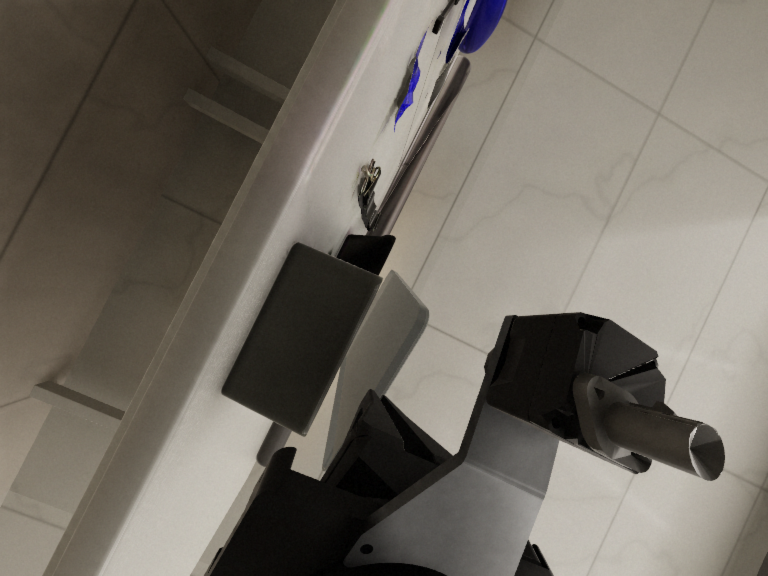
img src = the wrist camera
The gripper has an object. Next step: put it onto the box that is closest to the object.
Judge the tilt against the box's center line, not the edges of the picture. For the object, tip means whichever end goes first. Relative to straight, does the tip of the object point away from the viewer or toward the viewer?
toward
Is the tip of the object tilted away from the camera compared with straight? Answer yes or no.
no
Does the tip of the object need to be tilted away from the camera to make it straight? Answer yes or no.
yes
